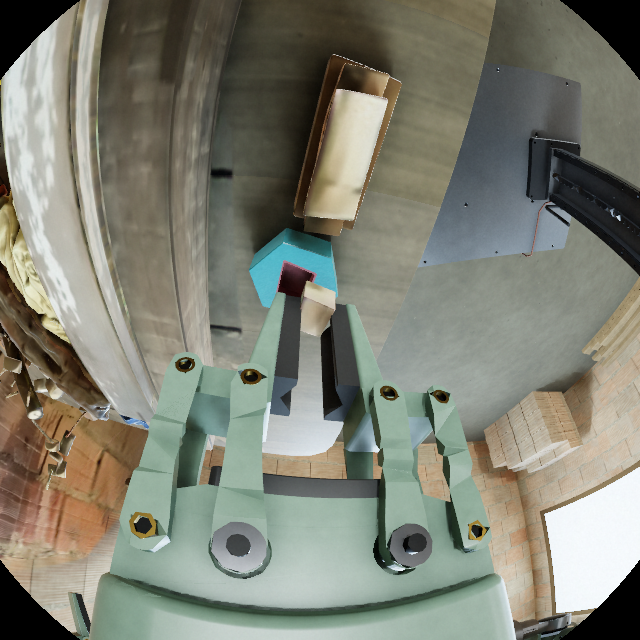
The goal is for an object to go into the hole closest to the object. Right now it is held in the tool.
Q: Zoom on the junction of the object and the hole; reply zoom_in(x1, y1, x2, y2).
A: zoom_in(240, 220, 380, 360)
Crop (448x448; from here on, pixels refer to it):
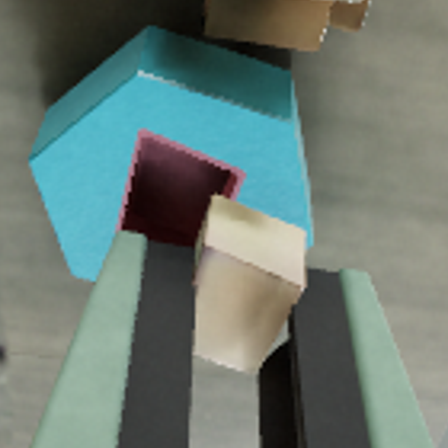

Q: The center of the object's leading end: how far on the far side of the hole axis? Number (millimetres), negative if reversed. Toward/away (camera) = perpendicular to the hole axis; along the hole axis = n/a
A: -3.4

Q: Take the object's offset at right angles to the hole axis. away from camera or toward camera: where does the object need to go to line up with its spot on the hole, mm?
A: away from camera, 3.4 mm

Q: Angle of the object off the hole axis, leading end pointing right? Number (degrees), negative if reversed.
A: 0

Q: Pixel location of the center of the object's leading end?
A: (237, 258)

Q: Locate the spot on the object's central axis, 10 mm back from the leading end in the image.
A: (235, 305)

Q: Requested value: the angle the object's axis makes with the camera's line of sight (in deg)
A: 41°

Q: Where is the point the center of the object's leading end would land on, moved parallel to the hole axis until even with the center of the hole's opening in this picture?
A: (240, 194)
